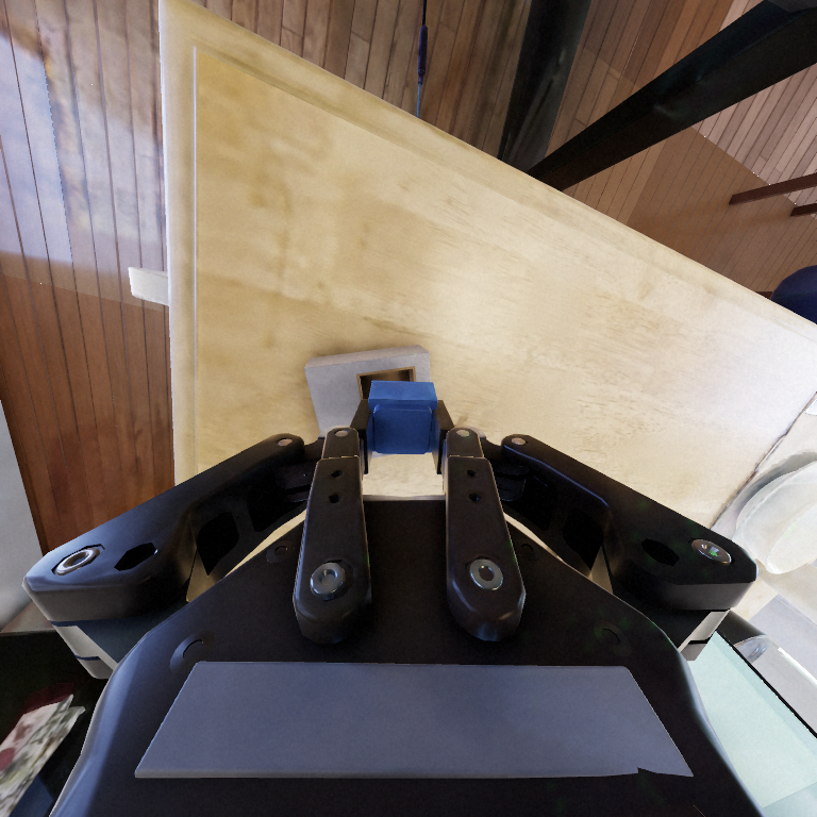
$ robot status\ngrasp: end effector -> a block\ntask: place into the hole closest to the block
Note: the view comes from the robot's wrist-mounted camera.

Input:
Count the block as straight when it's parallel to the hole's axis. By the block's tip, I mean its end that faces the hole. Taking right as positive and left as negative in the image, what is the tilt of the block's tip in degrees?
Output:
12.2°

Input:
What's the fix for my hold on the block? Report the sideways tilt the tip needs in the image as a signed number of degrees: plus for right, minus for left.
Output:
-12.2°

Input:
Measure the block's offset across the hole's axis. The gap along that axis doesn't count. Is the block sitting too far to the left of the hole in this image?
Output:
No

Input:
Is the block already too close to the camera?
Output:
Yes

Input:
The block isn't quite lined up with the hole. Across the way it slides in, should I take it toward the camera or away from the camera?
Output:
away

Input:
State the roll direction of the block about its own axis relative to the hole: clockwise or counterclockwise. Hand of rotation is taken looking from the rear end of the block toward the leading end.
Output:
clockwise

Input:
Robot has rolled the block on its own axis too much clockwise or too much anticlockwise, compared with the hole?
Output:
clockwise

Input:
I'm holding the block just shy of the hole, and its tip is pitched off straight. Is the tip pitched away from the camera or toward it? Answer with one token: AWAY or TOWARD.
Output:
TOWARD

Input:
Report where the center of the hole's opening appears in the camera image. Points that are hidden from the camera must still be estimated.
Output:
(389, 397)

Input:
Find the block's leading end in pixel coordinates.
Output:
(402, 407)

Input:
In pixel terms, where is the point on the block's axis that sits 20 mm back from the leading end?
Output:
(402, 428)

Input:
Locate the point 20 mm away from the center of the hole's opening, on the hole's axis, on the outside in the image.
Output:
(394, 409)

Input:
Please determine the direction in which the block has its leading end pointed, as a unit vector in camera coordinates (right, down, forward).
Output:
[-0.02, -0.53, 0.85]

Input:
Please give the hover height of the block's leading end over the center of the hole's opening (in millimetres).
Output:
25.4 mm

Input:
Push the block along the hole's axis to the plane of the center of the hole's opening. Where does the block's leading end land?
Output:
(395, 391)

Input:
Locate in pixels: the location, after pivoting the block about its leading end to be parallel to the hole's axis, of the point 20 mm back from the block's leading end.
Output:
(409, 423)
